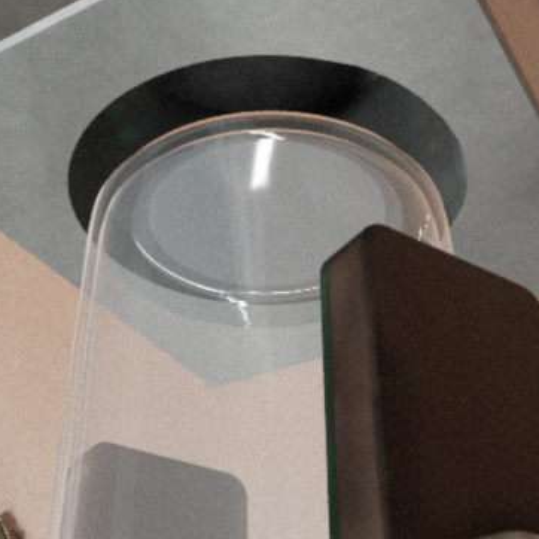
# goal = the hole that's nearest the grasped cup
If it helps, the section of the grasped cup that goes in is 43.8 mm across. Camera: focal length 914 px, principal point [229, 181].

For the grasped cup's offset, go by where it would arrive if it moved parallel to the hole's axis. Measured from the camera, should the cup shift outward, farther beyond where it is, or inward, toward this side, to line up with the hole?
Inward
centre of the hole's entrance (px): [266, 200]
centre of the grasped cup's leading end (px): [265, 217]
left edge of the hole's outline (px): [70, 201]
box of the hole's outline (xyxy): [67, 55, 466, 304]
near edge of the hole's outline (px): [264, 53]
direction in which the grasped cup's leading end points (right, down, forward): [0.00, -0.77, 0.64]
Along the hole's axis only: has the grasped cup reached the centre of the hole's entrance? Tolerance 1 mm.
yes
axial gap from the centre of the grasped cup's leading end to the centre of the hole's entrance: 0 mm
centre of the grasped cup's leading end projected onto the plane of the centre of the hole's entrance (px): [265, 215]
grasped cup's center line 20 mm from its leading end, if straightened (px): [267, 360]
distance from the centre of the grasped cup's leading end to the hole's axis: 3 mm
